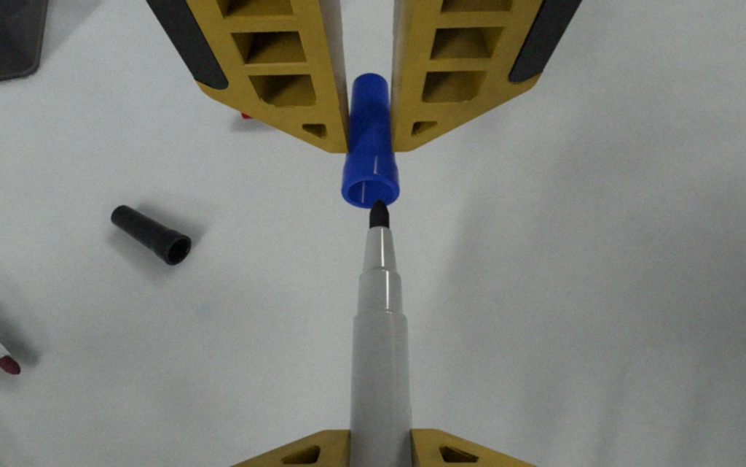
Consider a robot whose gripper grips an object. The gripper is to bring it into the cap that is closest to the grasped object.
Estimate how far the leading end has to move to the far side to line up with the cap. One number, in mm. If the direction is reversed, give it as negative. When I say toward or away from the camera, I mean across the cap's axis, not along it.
0

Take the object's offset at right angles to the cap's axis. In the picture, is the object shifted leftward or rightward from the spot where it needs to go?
It's shifted rightward.

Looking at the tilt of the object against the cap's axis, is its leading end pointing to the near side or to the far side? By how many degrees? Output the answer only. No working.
0 deg

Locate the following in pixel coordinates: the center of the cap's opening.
[370, 193]

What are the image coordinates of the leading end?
[379, 200]

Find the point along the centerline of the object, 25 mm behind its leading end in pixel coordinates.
[379, 300]

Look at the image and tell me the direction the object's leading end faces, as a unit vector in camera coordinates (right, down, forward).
[0.00, -0.87, 0.49]

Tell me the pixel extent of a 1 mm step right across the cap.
4.2

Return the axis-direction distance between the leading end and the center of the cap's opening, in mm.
2 mm

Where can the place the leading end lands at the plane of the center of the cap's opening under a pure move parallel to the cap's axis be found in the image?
[379, 192]
